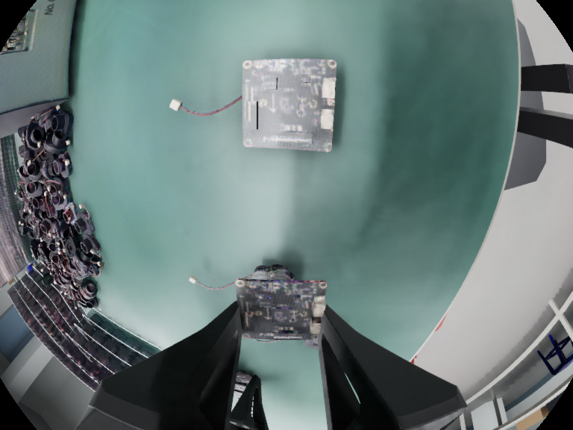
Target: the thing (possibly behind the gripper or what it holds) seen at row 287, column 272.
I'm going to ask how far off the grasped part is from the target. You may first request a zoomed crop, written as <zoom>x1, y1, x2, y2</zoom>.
<zoom>220, 170, 420, 370</zoom>
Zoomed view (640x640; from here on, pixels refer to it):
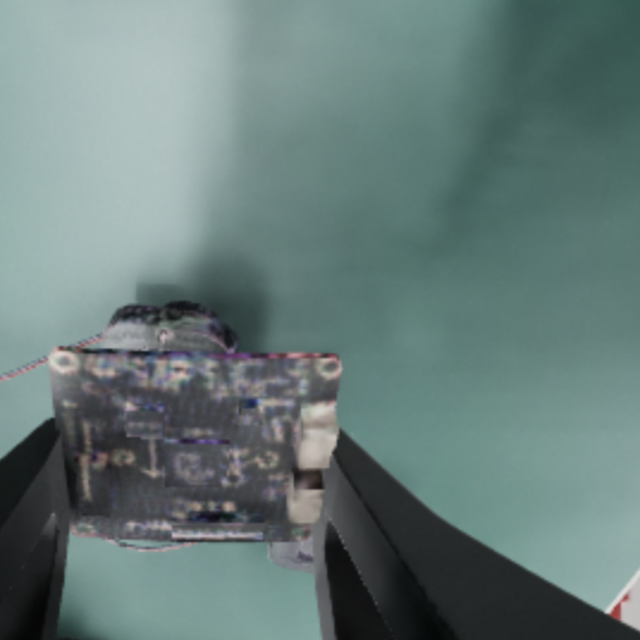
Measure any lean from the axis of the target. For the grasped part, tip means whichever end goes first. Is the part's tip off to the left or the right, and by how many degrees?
The left, 10°
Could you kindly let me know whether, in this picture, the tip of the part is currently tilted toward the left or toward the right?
The tip is tilted toward the left.
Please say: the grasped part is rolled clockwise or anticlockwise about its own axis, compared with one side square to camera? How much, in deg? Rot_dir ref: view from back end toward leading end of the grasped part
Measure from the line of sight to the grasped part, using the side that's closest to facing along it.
1° clockwise
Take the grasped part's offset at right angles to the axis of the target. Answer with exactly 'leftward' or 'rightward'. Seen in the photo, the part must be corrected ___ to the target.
leftward
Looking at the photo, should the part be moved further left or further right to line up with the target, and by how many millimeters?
Further left, 7.8 mm
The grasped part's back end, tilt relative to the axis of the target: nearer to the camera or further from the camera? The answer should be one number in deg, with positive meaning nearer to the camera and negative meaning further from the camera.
8
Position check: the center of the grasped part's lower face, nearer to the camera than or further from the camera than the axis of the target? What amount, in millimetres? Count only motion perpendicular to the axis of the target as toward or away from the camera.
15.8 mm nearer
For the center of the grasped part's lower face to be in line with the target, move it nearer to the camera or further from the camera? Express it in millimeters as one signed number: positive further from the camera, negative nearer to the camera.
15.8
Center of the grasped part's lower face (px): (192, 452)
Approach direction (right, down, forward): [0.19, -0.43, 0.88]
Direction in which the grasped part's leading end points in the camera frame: [-0.01, -0.35, 0.94]
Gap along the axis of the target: 28.2 mm
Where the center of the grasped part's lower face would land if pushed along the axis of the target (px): (227, 329)
